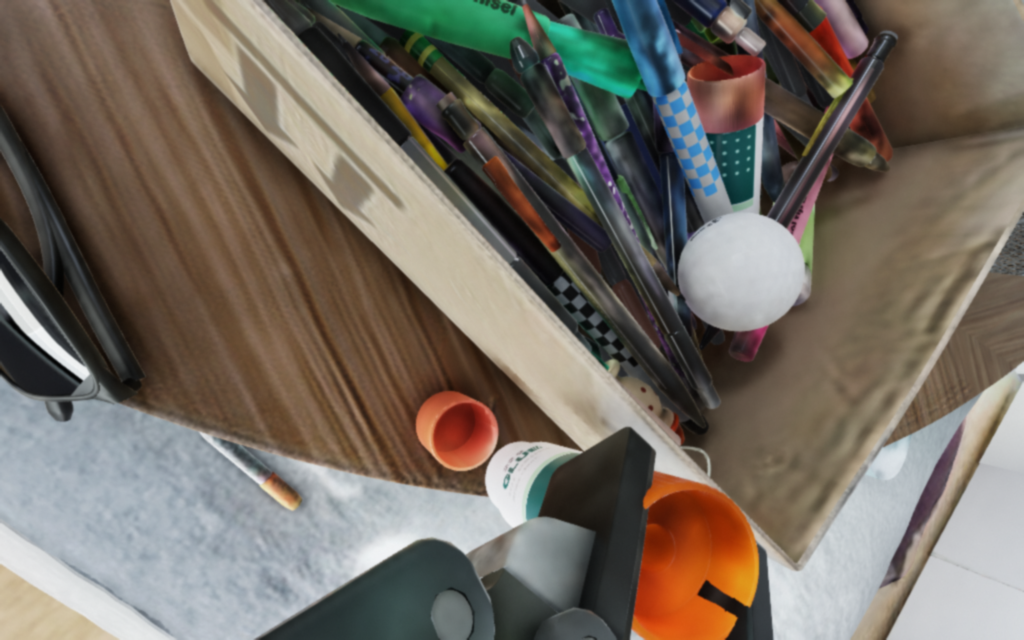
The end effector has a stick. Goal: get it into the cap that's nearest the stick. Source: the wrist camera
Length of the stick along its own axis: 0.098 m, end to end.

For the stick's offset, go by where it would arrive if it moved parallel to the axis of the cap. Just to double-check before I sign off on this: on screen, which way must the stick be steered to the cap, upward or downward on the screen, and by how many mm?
Upward, 8 mm
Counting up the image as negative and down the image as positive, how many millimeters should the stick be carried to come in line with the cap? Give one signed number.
-8 mm
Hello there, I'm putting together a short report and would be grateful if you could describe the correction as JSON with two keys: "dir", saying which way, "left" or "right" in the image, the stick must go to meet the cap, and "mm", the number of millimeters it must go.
{"dir": "left", "mm": 9}
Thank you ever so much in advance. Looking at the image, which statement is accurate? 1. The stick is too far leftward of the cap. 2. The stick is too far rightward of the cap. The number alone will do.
2
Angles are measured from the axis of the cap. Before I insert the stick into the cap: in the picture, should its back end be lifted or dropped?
Dropped
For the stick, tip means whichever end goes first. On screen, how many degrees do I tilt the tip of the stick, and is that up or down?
9°, up
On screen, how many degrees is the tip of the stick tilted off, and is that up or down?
9°, down
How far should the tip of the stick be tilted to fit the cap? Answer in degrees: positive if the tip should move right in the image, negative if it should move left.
-7°
